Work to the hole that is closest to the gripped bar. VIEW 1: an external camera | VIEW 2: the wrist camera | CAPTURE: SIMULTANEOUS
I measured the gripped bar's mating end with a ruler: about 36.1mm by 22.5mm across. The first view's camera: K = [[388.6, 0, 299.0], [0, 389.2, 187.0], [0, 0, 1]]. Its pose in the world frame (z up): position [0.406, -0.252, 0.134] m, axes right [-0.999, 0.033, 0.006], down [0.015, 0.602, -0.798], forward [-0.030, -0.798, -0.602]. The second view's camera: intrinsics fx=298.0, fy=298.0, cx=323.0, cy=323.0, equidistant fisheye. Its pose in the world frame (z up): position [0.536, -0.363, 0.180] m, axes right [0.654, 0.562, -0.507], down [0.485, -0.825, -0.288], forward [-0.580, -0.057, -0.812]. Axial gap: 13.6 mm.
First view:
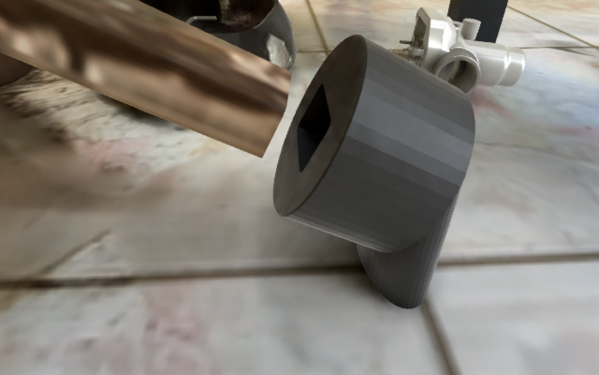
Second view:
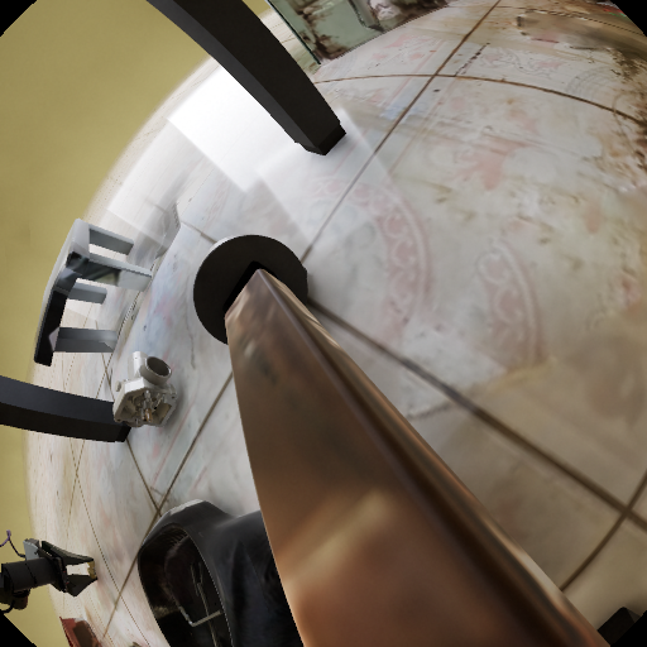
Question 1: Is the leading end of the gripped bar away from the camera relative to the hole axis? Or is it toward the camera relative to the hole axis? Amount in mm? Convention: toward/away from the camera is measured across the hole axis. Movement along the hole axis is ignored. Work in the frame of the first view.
away, 2.0 mm
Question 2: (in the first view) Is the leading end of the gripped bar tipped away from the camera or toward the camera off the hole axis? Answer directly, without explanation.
toward
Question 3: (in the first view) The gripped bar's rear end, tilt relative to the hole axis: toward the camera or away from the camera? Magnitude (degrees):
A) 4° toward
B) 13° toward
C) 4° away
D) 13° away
C
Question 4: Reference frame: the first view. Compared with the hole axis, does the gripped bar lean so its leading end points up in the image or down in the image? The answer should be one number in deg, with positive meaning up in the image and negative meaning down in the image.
0
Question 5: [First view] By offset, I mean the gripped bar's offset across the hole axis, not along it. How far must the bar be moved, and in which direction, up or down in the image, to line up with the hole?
0.7 mm up
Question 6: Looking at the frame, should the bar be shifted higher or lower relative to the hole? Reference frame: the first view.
Higher
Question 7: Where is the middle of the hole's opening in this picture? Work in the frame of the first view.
(311, 125)
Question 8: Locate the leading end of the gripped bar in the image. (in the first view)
(277, 112)
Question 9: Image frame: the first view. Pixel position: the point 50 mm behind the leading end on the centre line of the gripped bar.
(143, 52)
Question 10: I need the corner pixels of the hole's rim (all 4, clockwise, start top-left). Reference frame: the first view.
(322, 80), (331, 123), (299, 176), (296, 127)
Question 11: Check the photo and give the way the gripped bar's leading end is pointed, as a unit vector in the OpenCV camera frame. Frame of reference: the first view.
[0.90, 0.37, 0.23]
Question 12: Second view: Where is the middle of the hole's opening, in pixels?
(252, 294)
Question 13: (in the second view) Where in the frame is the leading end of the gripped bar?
(256, 303)
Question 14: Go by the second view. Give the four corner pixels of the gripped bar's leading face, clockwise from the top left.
(259, 266), (289, 288), (253, 337), (222, 318)
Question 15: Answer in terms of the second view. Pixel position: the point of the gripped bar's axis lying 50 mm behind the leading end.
(272, 340)
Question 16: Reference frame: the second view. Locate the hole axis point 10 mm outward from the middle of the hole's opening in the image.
(254, 298)
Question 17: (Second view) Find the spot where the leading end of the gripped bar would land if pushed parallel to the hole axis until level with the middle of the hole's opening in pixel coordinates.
(252, 297)
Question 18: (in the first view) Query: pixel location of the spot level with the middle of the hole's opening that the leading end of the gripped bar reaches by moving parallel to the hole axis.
(309, 127)
